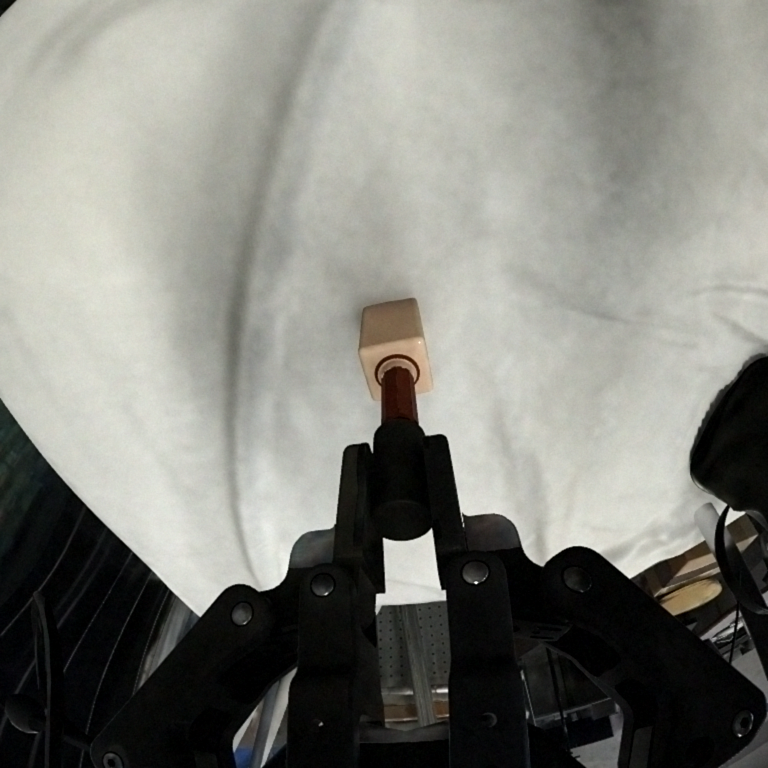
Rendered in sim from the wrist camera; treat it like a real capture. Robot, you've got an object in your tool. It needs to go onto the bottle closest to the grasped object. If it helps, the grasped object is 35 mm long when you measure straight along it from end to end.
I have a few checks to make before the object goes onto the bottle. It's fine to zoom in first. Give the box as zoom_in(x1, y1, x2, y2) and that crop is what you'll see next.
zoom_in(300, 360, 500, 560)
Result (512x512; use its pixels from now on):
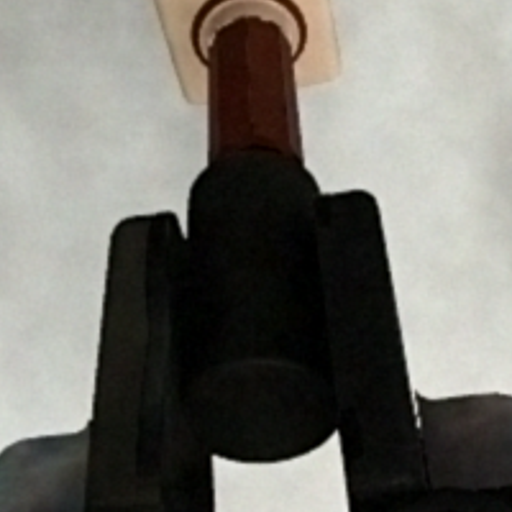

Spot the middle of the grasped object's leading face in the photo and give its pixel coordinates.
[254, 203]

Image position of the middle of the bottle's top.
[256, 172]

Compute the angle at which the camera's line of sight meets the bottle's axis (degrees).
42°

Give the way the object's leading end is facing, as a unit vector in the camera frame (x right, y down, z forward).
[0.01, -0.50, 0.87]

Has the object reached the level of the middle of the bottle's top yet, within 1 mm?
No

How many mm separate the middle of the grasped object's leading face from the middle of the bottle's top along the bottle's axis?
6 mm

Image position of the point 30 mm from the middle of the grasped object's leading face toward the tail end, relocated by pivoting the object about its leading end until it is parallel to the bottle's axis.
[263, 398]

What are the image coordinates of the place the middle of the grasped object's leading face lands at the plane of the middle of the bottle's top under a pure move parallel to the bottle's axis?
[253, 169]

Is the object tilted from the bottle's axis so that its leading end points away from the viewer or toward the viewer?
Away

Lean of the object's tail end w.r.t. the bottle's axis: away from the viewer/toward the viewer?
Toward

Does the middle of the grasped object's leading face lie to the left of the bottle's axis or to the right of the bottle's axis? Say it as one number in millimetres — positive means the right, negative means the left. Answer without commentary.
0

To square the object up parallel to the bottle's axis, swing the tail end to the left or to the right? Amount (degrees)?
Right, 1°
